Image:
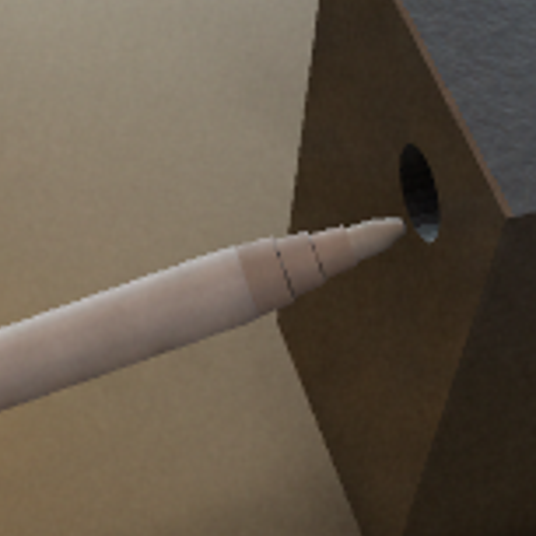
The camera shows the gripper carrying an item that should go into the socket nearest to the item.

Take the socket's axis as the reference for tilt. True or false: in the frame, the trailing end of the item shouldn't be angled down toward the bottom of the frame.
True
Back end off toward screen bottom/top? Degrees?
Toward screen bottom, 6°
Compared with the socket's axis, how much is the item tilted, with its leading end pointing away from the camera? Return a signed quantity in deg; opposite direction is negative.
-15
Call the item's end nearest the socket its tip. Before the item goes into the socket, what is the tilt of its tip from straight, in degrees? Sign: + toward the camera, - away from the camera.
+15°
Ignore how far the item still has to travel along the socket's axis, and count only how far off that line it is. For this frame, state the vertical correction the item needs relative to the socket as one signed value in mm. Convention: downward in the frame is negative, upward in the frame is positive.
+3 mm
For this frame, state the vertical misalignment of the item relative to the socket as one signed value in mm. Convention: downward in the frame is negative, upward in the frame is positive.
-3 mm
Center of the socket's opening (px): (419, 193)
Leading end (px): (406, 225)
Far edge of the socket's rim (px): (403, 197)
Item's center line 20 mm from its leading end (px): (219, 292)
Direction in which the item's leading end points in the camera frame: [0.94, -0.34, -0.02]
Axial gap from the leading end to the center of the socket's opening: 2 mm
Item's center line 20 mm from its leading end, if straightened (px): (217, 270)
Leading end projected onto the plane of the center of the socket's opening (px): (424, 221)
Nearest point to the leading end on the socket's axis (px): (401, 197)
